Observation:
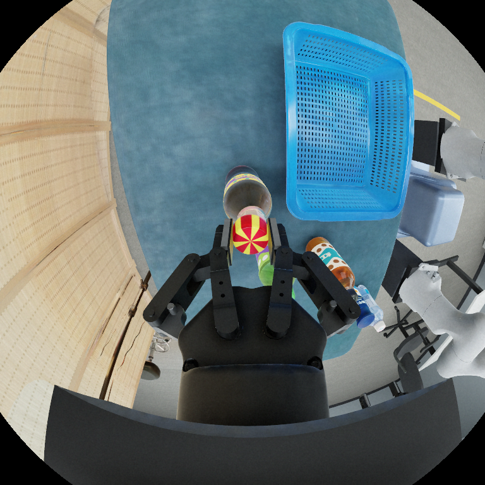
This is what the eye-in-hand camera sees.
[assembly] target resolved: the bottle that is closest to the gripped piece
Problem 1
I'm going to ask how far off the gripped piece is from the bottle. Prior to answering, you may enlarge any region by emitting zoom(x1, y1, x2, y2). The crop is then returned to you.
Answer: zoom(210, 160, 310, 260)
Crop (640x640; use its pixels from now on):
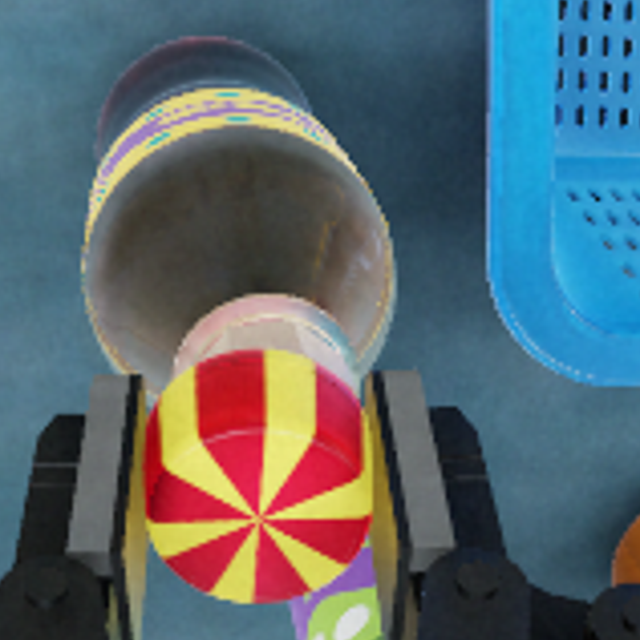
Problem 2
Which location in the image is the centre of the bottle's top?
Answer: (278, 433)
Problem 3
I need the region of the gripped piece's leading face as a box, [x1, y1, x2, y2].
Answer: [144, 347, 370, 539]
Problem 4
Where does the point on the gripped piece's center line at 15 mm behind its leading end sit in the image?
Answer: (258, 507)
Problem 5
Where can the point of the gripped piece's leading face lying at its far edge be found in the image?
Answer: (278, 537)
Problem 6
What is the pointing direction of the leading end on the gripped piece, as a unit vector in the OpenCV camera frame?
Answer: [0.02, -0.57, 0.82]
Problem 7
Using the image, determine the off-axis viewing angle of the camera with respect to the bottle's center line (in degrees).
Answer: 25 degrees
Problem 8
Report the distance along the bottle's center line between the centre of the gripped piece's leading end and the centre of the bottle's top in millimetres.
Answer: 9.3 mm
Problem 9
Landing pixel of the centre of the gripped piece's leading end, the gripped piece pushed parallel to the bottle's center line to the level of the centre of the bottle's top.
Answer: (251, 420)
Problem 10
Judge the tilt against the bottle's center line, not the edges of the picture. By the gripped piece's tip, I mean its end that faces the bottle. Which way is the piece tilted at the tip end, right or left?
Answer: Right
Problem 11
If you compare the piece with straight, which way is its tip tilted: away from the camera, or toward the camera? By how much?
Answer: Toward the camera, 5 degrees
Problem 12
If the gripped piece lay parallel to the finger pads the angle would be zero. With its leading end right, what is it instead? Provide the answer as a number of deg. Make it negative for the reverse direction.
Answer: 0
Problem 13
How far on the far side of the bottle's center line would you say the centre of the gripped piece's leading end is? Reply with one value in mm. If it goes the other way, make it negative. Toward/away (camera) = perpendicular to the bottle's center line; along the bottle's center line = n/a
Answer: -3.0
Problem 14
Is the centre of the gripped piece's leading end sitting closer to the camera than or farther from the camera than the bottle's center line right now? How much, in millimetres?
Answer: closer, 3.0 mm
